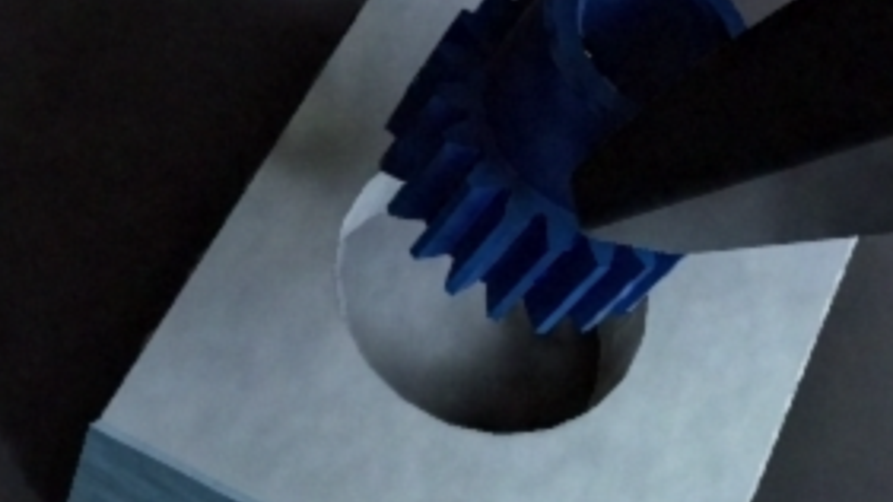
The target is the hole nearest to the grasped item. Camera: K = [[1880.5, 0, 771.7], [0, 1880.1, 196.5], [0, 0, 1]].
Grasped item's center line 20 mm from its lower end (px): (657, 45)
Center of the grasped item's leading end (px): (530, 190)

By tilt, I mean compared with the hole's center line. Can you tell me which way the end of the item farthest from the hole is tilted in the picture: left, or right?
Right

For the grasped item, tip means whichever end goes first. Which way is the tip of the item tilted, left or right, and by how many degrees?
Left, 7 degrees

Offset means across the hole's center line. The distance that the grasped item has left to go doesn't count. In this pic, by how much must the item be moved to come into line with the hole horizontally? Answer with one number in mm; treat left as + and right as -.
-2 mm
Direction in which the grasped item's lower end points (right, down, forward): [-0.50, 0.46, 0.74]

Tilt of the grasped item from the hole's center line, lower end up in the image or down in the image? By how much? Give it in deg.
Down, 5 degrees

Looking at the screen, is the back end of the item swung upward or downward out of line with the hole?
upward

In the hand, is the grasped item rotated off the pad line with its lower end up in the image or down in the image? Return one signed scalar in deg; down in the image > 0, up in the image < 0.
0
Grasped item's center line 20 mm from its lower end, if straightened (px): (620, 58)
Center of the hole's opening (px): (496, 281)
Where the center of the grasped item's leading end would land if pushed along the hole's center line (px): (476, 268)

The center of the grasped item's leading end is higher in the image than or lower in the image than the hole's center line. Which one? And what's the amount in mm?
Higher, 1 mm

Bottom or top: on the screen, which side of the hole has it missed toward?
top
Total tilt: 9 degrees
